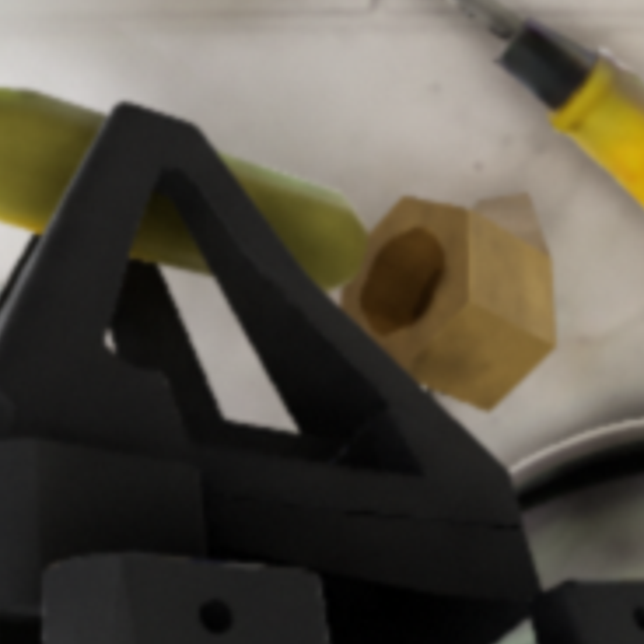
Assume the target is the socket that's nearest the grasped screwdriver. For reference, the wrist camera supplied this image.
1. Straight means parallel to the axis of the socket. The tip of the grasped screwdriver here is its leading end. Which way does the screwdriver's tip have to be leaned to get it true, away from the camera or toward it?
Away

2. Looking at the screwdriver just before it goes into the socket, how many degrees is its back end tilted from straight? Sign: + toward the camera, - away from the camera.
-4°

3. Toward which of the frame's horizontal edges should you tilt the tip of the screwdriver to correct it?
Toward the bottom edge
